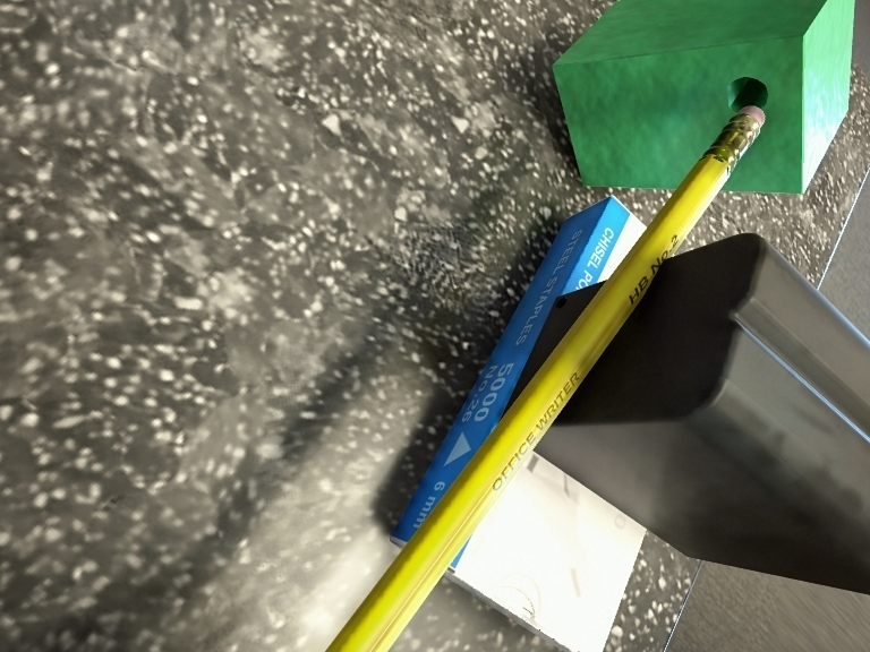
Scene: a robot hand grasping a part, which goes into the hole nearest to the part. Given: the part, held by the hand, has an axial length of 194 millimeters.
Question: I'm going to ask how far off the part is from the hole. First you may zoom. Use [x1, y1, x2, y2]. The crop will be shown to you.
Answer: [660, 10, 850, 200]
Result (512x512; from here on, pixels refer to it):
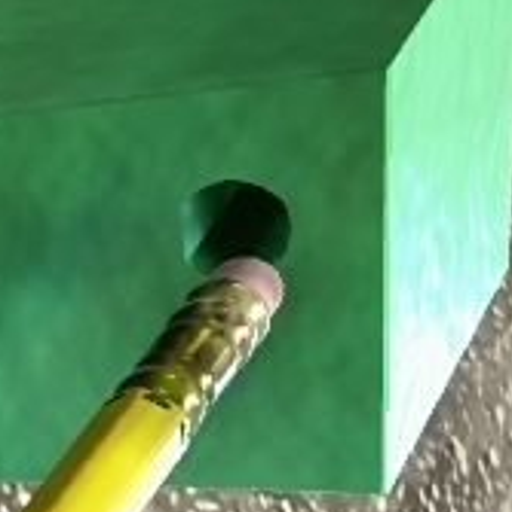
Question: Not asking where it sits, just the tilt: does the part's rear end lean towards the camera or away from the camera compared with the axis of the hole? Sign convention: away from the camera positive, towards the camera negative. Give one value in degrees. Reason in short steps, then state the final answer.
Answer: Leading end at (249, 284)
20 mm back along its center line: (143, 425)
If it were straight, that would be at (164, 412)
The difference has a component of 21.7 px away from the camera
At about 10.54 px/mm, that's 21.7 / 10.54 = 2.1 mm
Its rear end leans asin(2.1 / 20) = 6° that way, so its leading end points towards the camera
Answer: 6
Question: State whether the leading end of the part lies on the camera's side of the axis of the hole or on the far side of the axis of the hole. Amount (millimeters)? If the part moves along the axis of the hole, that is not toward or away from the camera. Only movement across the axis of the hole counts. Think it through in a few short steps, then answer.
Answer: Leading end at (249, 284), hole at (230, 231)
Gap along the axis ≈ 5.2 mm
Pushed straight in, it lands at (269, 253)
Its miss has a component of 3.3 px away from the camera
Scale that way ≈ 11.03 px/mm
Offset = 3.3 / 11.03 = 0.3 mm
Answer: 0.3 mm to the far side
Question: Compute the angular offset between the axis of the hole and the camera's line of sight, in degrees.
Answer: 32
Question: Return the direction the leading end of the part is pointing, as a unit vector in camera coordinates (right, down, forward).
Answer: [0.62, -0.71, 0.33]
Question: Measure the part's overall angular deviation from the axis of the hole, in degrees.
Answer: 6
